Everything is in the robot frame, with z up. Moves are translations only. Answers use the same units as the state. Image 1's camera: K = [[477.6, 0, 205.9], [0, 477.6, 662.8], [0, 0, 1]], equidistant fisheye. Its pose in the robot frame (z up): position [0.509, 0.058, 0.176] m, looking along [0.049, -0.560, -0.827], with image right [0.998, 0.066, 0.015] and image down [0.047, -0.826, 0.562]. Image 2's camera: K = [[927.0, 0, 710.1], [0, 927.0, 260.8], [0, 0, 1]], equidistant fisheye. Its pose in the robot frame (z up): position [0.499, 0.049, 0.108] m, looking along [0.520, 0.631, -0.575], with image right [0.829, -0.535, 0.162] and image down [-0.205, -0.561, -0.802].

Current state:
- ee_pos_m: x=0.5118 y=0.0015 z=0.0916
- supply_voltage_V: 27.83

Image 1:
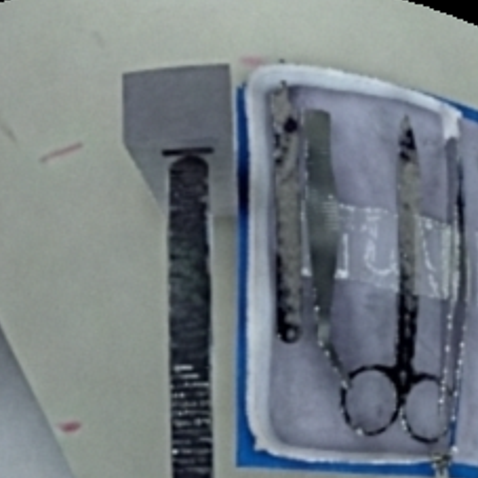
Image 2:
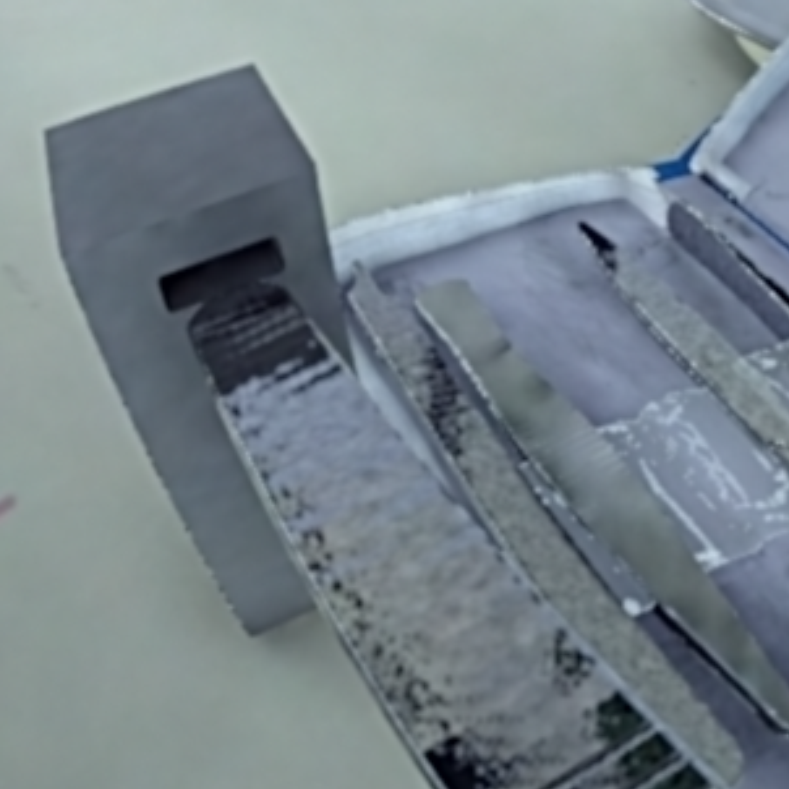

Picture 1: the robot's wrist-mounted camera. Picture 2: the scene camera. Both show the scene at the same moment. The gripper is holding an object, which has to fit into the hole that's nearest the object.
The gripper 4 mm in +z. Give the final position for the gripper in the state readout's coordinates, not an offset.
x=0.5118 y=0.0015 z=0.0956
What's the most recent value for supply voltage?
27.83 V
